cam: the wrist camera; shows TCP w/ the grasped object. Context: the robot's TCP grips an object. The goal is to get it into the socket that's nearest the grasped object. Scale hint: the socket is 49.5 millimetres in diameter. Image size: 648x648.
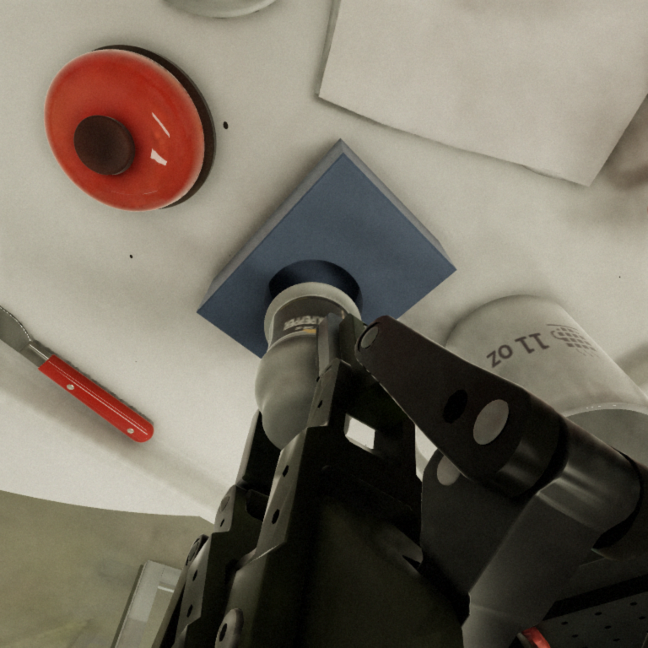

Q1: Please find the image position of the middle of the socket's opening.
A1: [313, 305]
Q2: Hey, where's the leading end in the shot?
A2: [313, 326]
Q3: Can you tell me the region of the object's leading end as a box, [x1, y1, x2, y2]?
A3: [264, 281, 361, 367]
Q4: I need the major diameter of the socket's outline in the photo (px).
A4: 99 px
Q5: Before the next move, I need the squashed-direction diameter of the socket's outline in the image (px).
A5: 86 px
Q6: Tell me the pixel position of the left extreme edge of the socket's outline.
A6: [263, 303]
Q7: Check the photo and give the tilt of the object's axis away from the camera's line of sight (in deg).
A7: 27 degrees
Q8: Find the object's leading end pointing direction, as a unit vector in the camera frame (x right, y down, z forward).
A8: [0.01, -0.45, 0.89]
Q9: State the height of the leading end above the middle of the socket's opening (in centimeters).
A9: 2.00 cm
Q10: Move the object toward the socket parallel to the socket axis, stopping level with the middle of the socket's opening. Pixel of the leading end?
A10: [314, 305]
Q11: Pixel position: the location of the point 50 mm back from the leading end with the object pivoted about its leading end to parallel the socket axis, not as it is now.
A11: [309, 400]
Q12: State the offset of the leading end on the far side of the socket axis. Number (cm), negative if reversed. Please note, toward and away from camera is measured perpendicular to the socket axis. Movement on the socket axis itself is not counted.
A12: 0.01
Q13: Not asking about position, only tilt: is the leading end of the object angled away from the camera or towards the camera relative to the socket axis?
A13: away
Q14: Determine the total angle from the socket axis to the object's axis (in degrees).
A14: 5 degrees
